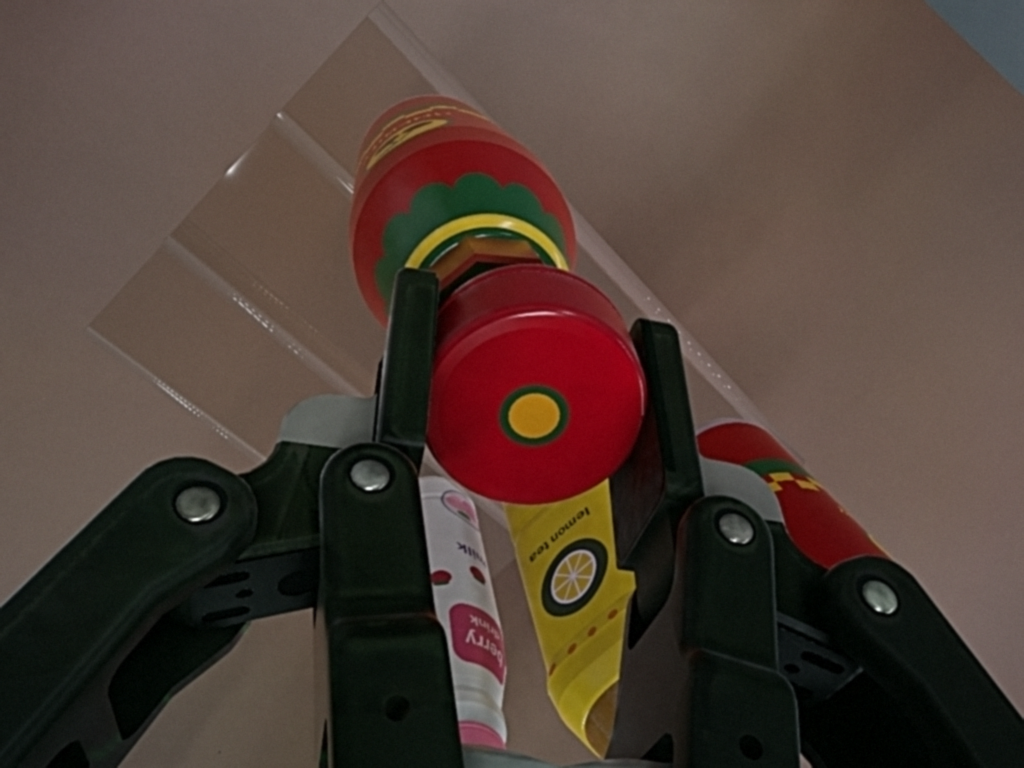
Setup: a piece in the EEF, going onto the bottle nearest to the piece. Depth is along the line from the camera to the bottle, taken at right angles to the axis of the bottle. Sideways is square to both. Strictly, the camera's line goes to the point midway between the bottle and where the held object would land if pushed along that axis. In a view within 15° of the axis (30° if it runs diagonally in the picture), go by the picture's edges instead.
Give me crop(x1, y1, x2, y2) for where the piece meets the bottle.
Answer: crop(370, 150, 670, 450)
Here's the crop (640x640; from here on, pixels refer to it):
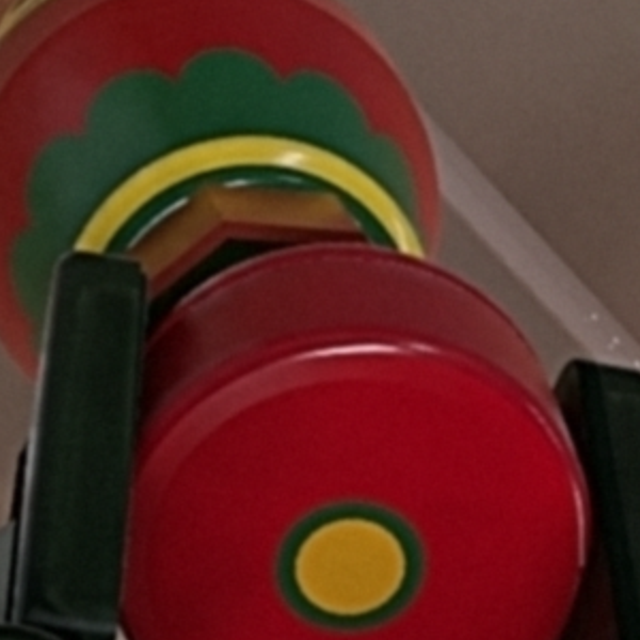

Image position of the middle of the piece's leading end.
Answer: [332, 450]

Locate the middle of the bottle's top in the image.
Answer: [273, 386]

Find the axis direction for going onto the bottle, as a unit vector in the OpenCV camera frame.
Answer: [-0.15, -0.39, 0.91]

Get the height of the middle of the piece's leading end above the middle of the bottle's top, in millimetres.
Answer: 12

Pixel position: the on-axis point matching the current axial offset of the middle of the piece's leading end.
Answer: [293, 434]

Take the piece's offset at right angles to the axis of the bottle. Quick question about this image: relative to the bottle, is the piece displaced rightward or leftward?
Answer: It's displaced rightward.

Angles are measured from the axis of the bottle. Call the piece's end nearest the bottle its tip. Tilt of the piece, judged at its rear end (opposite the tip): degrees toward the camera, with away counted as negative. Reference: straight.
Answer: -2°

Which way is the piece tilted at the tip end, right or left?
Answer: Right

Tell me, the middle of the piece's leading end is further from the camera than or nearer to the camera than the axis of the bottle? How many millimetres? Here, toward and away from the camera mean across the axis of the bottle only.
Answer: 3 mm further

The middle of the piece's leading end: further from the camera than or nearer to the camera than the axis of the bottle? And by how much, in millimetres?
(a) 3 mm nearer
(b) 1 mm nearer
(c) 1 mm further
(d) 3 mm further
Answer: d

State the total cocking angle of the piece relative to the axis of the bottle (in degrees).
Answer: 7
